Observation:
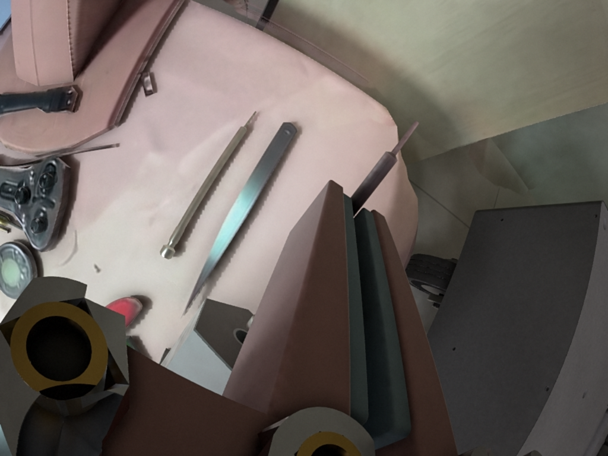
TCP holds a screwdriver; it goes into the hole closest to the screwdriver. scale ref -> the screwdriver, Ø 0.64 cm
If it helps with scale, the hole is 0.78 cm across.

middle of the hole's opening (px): (245, 338)
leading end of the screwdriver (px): (253, 329)
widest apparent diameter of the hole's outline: 22 px
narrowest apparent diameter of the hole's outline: 11 px
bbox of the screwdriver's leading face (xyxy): [245, 322, 261, 337]
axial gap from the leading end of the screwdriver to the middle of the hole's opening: 5 mm
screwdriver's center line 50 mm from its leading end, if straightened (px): (346, 214)
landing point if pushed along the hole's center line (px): (246, 338)
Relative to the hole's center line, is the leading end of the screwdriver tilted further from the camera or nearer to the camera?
further
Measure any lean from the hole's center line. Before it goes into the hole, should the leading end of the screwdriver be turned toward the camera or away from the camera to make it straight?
toward
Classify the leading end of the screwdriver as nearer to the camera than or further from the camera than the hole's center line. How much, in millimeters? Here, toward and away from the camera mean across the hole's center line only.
0 mm
